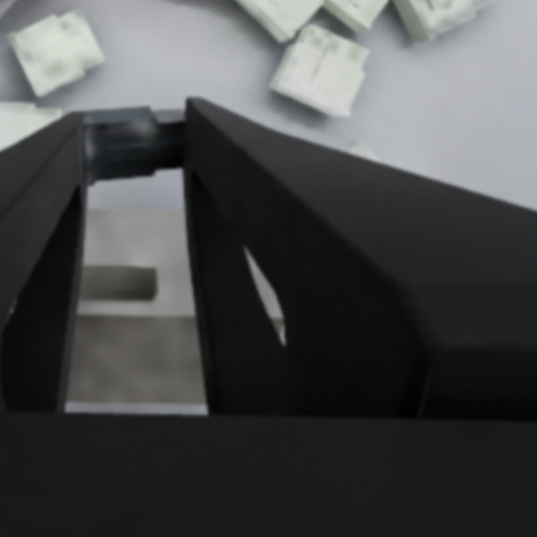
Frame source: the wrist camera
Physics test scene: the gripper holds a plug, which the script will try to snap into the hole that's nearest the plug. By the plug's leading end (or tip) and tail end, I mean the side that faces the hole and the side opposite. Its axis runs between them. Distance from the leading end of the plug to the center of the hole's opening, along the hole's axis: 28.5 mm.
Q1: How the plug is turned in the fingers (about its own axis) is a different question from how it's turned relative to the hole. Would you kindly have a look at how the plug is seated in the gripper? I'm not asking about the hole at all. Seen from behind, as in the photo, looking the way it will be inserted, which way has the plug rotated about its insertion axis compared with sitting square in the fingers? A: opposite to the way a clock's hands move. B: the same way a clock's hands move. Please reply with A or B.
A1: A

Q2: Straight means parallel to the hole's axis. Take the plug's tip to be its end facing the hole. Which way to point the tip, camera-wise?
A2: Away from the camera.

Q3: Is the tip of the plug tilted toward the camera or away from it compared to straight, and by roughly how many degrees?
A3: Toward the camera, 4°

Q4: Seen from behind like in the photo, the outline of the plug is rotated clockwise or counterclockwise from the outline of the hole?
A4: counterclockwise

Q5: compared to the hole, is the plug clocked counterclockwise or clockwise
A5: counterclockwise

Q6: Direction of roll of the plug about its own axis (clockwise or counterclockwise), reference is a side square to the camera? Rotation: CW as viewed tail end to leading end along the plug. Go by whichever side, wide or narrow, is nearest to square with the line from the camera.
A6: counterclockwise

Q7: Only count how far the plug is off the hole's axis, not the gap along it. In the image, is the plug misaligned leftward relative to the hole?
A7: No

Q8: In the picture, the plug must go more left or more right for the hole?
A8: More left
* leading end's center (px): (133,172)
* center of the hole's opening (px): (104,282)
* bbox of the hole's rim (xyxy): [48, 264, 158, 302]
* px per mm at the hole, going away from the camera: 3.6
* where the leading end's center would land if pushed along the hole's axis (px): (129,282)
